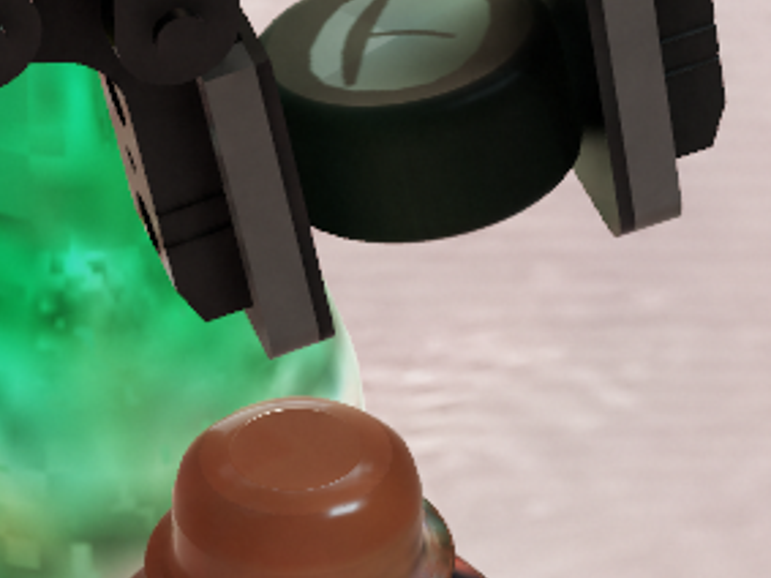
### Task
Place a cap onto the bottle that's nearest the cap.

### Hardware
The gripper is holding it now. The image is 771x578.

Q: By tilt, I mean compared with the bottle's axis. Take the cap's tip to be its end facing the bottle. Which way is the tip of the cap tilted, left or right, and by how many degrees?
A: Right, 10 degrees
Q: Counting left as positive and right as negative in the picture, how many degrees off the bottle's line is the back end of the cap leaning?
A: 10°
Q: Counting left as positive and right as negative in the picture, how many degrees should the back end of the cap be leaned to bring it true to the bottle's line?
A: -10°
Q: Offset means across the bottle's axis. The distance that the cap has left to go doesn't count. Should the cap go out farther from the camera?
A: Yes
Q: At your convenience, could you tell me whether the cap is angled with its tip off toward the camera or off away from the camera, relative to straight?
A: Toward
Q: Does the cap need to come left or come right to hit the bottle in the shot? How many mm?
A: Left, 14.6 mm
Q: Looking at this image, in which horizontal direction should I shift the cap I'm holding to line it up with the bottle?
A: To the left.
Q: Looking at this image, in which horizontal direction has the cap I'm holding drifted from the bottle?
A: To the right.
